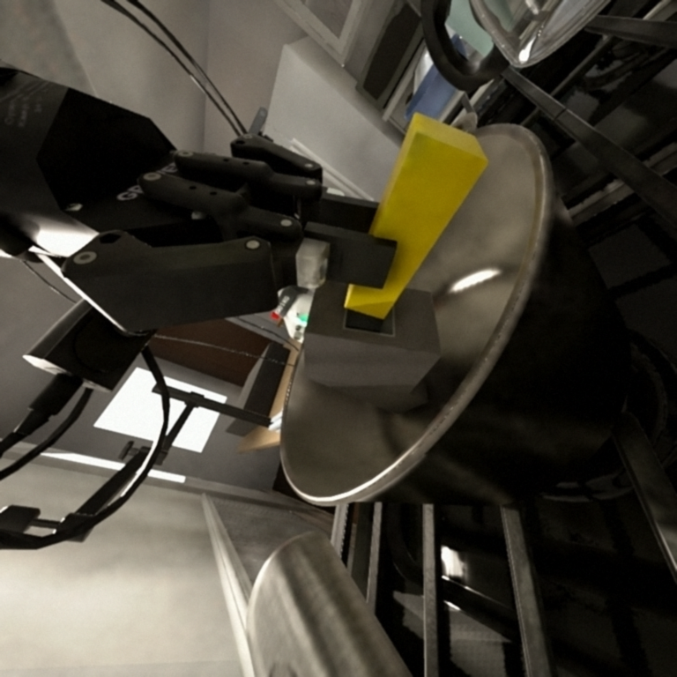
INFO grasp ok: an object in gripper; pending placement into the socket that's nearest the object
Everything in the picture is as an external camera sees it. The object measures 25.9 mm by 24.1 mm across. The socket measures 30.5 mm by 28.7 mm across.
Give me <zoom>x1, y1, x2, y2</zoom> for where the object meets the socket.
<zoom>250, 70, 540, 360</zoom>
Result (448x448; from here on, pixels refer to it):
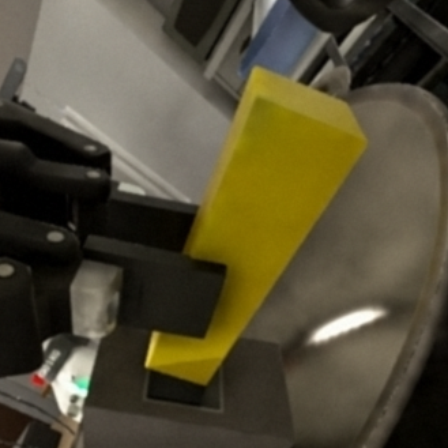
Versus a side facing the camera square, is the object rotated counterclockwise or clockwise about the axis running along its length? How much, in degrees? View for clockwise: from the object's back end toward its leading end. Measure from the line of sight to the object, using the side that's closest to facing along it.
counterclockwise, 13°
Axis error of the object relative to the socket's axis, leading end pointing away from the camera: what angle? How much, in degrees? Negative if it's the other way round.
1
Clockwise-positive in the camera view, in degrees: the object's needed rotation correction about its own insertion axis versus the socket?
-3°
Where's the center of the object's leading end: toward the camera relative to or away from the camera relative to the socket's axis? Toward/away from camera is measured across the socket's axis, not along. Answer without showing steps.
away
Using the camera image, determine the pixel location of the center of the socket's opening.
(184, 375)
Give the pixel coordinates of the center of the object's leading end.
(179, 353)
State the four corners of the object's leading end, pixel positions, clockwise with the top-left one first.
(155, 322), (209, 339), (205, 386), (145, 367)
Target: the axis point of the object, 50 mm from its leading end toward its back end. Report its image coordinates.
(239, 234)
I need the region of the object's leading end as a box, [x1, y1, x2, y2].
[145, 322, 209, 386]
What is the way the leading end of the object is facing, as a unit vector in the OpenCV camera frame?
[-0.24, 0.53, 0.81]
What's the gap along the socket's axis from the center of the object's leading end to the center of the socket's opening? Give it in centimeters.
0.77 cm
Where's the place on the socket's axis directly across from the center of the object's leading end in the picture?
(188, 361)
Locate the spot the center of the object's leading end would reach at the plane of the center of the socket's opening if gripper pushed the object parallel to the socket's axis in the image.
(175, 366)
